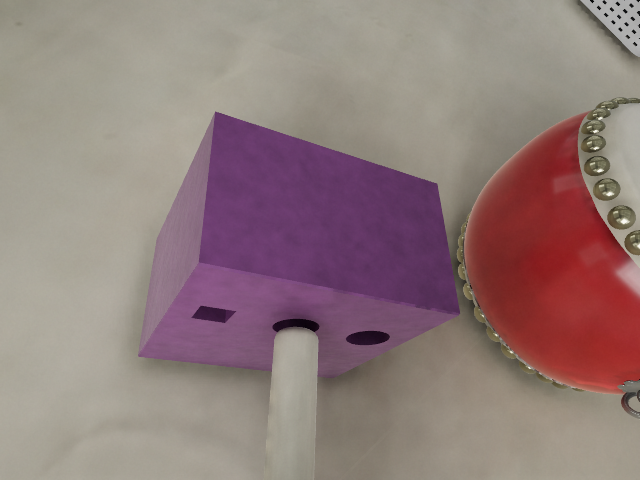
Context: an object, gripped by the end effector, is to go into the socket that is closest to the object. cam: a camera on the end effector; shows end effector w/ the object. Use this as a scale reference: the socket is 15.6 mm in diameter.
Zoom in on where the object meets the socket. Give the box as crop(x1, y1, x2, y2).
crop(160, 250, 390, 480)
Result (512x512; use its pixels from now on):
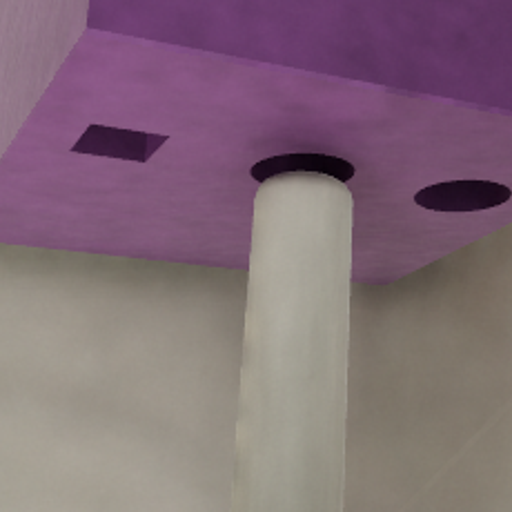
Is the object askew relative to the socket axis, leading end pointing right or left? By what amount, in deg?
Right, 3°
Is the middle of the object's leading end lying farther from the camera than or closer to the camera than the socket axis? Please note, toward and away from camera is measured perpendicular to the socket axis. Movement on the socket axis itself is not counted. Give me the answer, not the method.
Closer
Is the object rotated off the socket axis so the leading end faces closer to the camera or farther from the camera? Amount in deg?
Farther, 1°
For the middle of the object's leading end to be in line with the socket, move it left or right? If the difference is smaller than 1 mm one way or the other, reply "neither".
neither
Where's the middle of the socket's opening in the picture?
[302, 172]
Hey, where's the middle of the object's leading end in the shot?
[304, 182]
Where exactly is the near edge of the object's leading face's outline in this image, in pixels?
[304, 166]
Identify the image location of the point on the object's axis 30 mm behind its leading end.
[292, 406]
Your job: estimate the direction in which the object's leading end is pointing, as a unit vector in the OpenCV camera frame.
[0.03, -0.86, 0.51]
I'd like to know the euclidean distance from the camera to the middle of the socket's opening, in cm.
16.8 cm
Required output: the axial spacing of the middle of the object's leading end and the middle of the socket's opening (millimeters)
4.3 mm
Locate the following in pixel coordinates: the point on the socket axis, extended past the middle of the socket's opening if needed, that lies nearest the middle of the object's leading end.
[302, 200]
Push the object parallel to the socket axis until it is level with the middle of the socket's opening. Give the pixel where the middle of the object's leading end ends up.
[304, 153]
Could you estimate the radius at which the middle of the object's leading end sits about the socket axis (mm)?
7.6 mm
